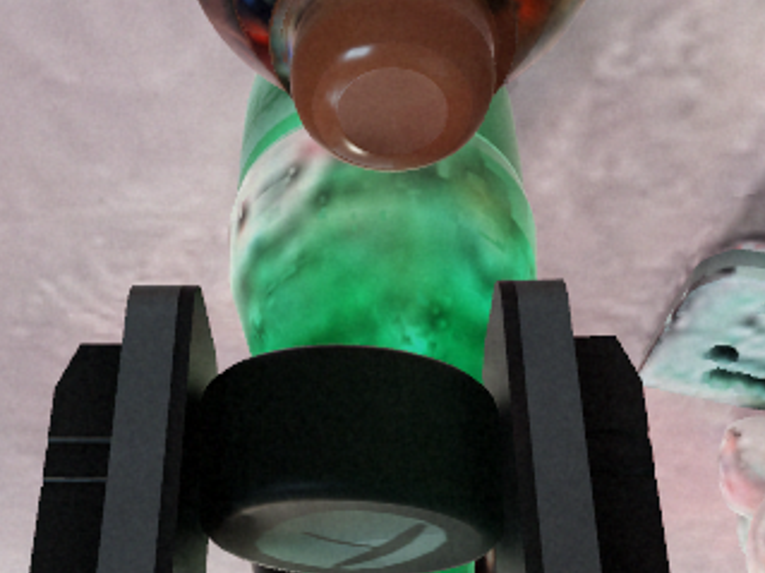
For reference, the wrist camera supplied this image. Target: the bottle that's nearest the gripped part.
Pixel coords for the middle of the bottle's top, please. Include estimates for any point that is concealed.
(392, 112)
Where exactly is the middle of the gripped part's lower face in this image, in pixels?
(349, 398)
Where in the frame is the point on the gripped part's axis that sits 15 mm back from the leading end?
(348, 536)
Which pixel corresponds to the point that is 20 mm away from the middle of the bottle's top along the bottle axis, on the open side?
(393, 223)
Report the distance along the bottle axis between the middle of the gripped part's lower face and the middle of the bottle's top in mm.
42.1 mm
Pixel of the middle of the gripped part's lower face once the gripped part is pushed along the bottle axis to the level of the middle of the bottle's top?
(354, 139)
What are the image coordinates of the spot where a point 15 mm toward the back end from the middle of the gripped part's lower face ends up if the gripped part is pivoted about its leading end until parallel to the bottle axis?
(346, 519)
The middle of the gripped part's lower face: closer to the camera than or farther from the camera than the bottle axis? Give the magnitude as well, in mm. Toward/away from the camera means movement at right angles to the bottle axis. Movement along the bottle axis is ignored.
farther, 4.3 mm
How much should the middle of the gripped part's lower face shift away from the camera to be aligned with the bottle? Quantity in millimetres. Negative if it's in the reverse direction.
-4.3
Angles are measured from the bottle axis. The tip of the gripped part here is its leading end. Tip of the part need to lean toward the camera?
No
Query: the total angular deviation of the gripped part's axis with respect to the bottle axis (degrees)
16°
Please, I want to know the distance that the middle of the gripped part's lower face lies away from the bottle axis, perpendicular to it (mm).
6.4 mm
